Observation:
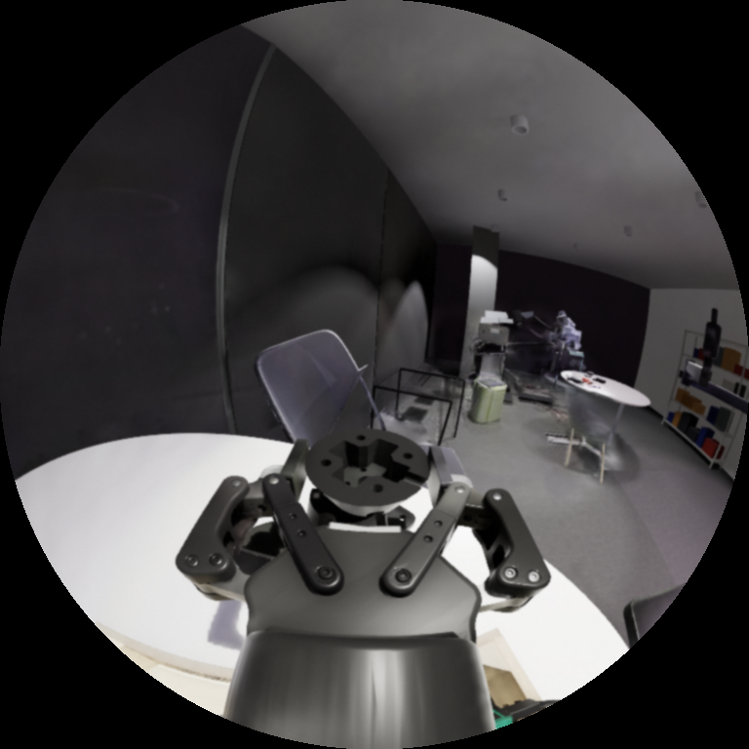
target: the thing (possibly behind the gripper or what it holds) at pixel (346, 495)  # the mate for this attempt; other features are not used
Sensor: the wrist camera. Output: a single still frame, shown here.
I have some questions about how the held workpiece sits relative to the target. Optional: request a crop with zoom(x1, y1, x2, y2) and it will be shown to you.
zoom(270, 400, 480, 610)
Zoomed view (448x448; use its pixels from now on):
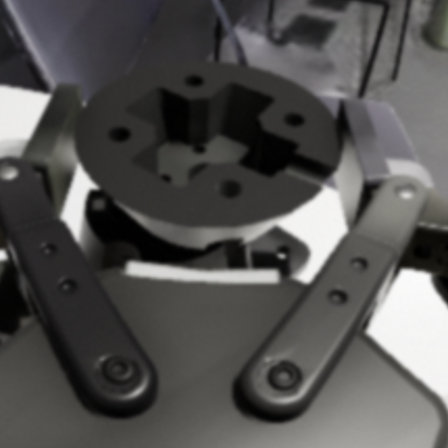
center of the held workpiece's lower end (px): [205, 191]
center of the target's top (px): [162, 204]
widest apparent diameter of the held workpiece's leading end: 160 px
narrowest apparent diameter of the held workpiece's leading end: 107 px
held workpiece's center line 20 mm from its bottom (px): [208, 141]
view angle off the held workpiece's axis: 46.0 degrees
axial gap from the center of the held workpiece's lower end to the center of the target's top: 4.1 mm
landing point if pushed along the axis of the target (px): [205, 200]

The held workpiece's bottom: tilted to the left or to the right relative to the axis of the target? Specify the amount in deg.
right, 0.5 degrees

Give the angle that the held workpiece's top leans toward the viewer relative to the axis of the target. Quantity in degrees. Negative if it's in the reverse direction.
1.2

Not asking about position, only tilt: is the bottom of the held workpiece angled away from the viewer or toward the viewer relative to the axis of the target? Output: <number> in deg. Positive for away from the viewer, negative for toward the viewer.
1.2

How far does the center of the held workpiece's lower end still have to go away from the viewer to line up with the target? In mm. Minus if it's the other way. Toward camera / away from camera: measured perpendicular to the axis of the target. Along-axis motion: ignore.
-2.5

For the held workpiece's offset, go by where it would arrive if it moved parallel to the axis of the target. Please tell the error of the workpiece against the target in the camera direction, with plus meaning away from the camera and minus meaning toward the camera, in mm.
+2.5 mm

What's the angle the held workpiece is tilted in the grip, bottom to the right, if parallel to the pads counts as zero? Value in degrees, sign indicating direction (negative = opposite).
-0.1

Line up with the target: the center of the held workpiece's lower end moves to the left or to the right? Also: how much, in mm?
left, 12.9 mm

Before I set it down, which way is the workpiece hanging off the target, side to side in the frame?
Right
